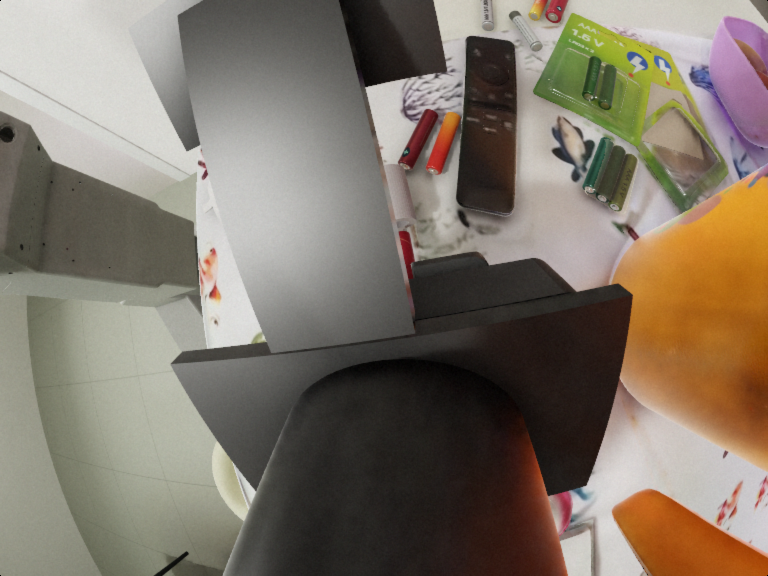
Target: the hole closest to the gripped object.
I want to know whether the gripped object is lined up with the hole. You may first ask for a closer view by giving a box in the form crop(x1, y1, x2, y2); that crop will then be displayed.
crop(340, 200, 440, 300)
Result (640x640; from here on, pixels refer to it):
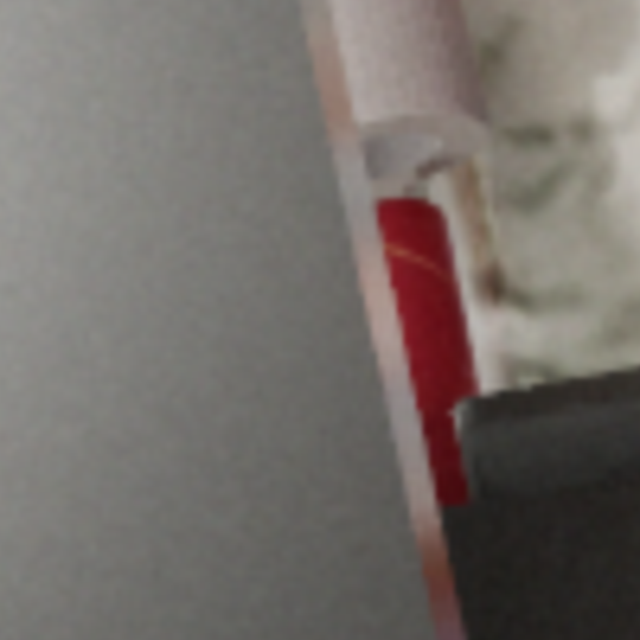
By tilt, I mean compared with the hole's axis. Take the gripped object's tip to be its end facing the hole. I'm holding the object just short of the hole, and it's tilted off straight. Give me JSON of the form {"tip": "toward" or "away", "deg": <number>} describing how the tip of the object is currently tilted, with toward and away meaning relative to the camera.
{"tip": "away", "deg": 7}
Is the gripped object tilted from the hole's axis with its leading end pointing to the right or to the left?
Right
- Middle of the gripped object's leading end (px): (384, 208)
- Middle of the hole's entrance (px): (373, 158)
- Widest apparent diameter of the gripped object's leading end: 118 px
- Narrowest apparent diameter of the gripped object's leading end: 46 px
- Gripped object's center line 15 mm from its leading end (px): (415, 377)
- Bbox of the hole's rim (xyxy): [305, 133, 441, 183]
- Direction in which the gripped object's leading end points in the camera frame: [-0.15, -0.96, 0.24]
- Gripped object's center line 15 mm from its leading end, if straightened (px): (422, 381)
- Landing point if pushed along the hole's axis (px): (372, 157)
